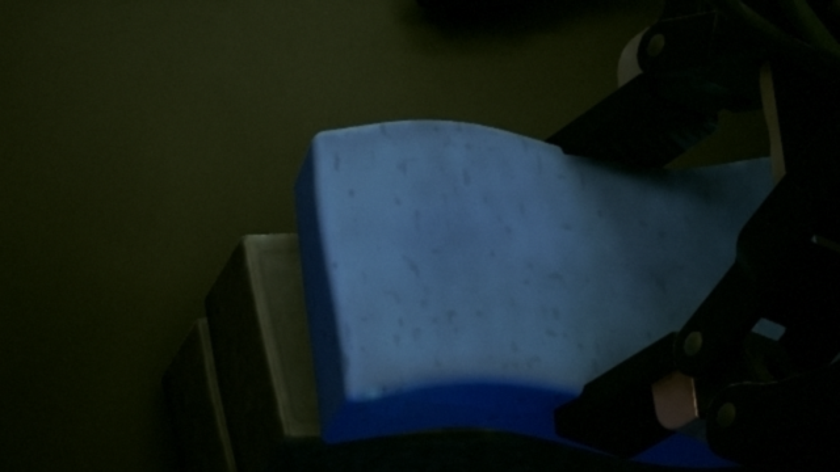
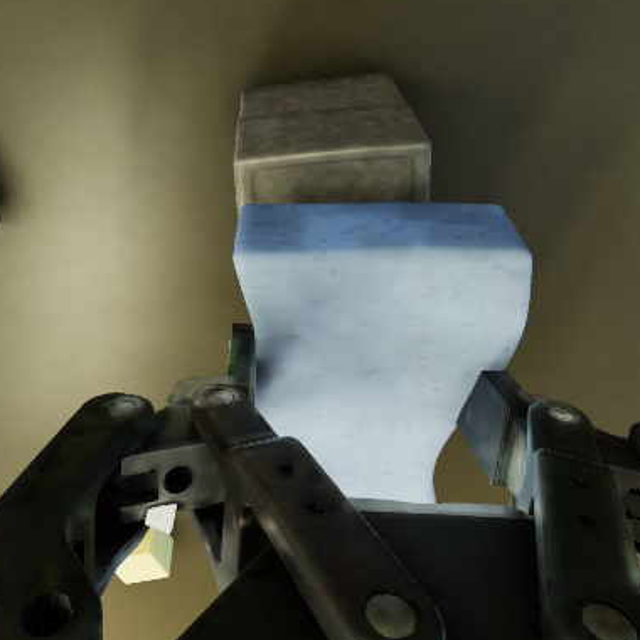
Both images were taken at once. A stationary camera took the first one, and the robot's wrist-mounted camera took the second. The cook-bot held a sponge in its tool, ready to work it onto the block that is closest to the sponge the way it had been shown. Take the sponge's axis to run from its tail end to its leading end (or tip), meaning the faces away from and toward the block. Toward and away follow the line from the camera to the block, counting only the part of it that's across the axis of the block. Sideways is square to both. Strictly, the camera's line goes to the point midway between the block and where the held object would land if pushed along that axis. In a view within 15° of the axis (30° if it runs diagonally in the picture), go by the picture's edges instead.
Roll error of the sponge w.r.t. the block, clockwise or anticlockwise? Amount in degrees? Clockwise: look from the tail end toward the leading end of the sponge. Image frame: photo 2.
Clockwise, 9°

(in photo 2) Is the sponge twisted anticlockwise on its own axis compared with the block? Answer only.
No

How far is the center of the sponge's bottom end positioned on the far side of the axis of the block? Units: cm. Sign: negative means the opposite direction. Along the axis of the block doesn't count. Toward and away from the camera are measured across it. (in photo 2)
-0.02

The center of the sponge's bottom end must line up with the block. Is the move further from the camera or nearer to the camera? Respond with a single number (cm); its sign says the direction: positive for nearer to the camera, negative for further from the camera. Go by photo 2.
-0.02

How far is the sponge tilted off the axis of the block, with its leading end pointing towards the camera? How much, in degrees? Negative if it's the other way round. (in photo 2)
4

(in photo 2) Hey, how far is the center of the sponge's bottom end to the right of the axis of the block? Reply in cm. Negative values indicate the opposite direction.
0.26

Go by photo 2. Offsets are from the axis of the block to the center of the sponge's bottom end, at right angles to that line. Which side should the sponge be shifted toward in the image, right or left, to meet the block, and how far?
Left, 2.6 mm

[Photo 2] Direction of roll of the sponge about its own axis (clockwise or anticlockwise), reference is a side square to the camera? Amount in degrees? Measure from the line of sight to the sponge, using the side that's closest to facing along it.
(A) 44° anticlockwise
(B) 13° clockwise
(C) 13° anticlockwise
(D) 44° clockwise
B

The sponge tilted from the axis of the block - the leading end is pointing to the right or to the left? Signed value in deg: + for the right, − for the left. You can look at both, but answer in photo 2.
2

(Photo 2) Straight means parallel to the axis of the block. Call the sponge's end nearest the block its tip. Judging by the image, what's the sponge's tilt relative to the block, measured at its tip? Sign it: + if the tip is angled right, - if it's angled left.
2°
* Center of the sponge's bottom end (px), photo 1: (554, 322)
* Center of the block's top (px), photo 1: (537, 328)
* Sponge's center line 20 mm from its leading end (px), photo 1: (583, 274)
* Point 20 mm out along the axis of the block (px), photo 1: (572, 282)
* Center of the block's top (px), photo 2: (338, 334)
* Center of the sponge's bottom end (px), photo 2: (349, 349)
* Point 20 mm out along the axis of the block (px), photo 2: (346, 384)
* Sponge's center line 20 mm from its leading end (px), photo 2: (357, 407)
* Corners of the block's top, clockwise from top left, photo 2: (229, 157), (435, 139), (412, 454), (274, 463)
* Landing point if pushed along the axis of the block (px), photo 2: (346, 332)
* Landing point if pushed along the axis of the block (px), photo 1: (541, 338)

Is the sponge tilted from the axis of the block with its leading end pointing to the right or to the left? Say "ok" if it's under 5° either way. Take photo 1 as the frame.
ok

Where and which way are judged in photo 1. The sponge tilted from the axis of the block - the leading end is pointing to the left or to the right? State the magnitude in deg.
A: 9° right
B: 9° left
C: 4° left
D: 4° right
D
